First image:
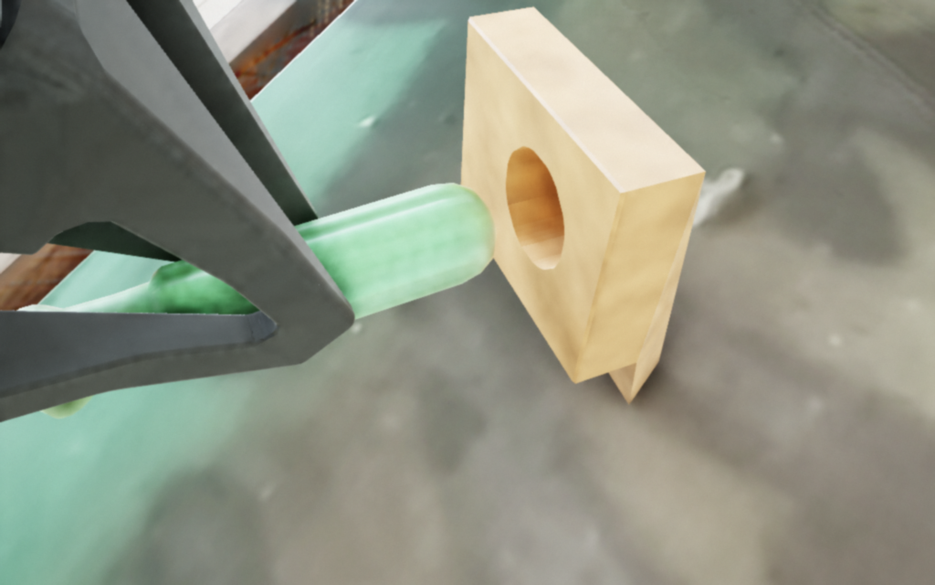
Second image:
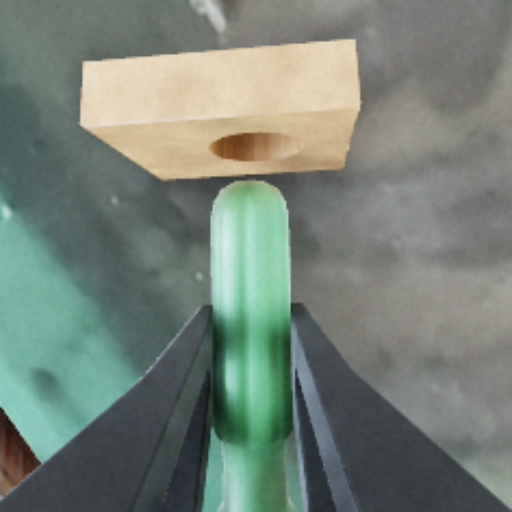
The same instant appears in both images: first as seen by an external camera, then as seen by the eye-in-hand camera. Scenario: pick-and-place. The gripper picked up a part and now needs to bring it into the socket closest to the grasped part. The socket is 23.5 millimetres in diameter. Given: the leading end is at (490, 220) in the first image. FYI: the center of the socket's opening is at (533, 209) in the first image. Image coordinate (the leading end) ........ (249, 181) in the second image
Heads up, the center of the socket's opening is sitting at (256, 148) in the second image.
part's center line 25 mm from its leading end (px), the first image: (365, 260)
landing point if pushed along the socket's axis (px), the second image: (248, 151)
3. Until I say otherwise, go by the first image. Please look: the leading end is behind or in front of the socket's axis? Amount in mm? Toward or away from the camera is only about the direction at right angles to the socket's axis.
behind, 3.4 mm
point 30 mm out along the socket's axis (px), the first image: (382, 247)
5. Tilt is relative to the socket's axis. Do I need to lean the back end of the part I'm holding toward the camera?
Yes.
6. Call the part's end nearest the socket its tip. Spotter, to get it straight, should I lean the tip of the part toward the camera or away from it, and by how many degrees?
Away from the camera, 5°
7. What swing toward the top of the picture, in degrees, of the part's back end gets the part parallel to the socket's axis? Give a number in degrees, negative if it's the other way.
3
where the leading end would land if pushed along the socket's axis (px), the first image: (526, 211)
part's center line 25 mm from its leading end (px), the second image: (251, 280)
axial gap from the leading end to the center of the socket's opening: 7.7 mm
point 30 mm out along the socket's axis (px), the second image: (260, 269)
